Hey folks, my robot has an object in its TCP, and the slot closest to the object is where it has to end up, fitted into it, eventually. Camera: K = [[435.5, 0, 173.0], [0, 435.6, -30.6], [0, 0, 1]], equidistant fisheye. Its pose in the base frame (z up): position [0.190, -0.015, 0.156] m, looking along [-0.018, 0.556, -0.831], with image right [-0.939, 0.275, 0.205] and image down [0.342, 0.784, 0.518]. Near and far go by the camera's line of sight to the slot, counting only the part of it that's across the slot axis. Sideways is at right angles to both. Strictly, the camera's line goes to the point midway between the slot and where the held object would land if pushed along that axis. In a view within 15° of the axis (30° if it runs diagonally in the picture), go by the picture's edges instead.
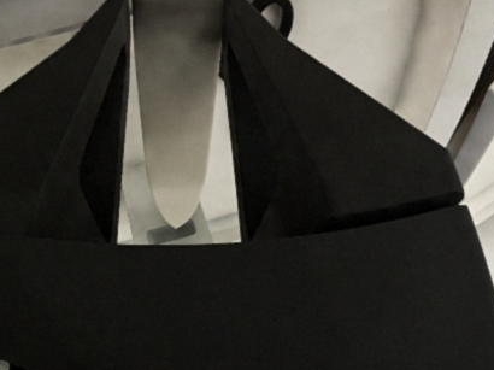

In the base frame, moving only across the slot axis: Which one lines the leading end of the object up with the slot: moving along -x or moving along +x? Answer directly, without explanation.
+x
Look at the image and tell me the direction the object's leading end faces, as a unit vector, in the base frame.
[0.27, 0.96, -0.05]
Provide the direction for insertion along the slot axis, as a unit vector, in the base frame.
[0.11, 0.99, 0.00]
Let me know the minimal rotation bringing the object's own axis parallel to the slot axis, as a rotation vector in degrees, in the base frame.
[3, 0, 10]
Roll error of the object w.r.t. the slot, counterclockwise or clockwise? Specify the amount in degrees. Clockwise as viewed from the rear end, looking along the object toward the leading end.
Clockwise, 21 deg
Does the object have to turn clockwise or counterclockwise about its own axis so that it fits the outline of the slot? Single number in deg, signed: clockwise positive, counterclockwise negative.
-21
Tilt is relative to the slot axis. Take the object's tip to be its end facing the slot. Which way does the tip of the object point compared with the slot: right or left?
Left
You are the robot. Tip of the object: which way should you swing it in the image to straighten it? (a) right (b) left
a
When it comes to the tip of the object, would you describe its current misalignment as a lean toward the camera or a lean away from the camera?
Away
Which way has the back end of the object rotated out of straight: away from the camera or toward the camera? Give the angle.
Toward the camera, 5°
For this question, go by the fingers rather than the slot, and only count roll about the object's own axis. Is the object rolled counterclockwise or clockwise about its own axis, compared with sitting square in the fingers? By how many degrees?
Clockwise, 7 deg
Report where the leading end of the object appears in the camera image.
[175, 225]
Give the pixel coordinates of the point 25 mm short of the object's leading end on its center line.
[176, 207]
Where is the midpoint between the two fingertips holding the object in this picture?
[175, 5]
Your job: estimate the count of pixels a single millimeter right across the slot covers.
1.8
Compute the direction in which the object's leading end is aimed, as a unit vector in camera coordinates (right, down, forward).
[0.00, 0.82, 0.57]
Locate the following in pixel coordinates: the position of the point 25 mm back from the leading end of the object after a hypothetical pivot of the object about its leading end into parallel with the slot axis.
[167, 207]
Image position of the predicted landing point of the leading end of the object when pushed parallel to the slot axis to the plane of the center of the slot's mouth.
[178, 230]
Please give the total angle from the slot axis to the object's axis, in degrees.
10 deg
